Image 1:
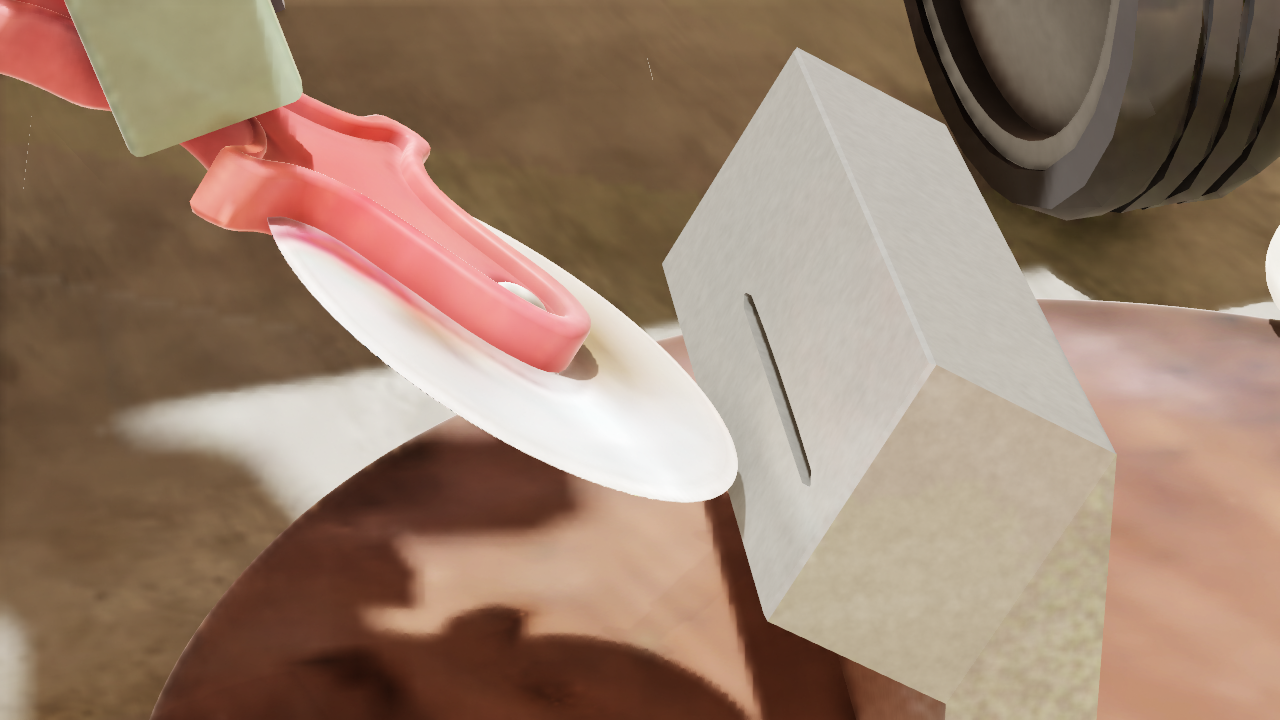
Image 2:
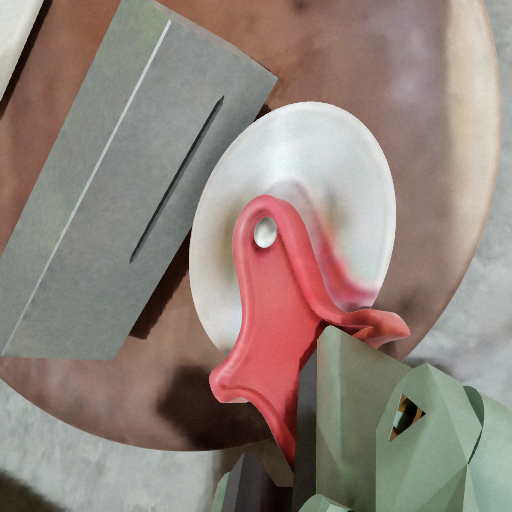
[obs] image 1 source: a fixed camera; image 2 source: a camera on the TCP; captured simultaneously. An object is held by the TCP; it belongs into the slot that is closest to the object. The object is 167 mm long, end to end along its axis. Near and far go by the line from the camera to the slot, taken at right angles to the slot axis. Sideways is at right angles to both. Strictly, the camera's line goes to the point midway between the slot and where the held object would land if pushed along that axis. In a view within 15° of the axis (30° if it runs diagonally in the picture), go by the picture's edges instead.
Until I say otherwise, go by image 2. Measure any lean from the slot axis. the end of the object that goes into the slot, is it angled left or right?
right
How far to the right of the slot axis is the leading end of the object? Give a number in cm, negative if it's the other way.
1.35
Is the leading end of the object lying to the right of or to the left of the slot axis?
right
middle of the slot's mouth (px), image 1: (776, 383)
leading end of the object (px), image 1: (735, 452)
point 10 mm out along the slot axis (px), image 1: (712, 352)
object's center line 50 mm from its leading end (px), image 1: (409, 275)
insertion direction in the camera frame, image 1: [0.86, 0.42, 0.30]
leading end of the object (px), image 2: (216, 164)
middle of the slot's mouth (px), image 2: (173, 184)
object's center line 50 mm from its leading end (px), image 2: (304, 270)
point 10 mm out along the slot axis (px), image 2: (188, 202)
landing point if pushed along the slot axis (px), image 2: (210, 157)
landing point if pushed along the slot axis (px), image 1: (761, 464)
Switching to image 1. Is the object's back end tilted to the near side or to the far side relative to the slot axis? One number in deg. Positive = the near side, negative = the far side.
-1
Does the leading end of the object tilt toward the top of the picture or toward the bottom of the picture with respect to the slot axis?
down
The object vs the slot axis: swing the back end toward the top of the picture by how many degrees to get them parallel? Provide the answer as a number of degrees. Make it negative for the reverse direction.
-3
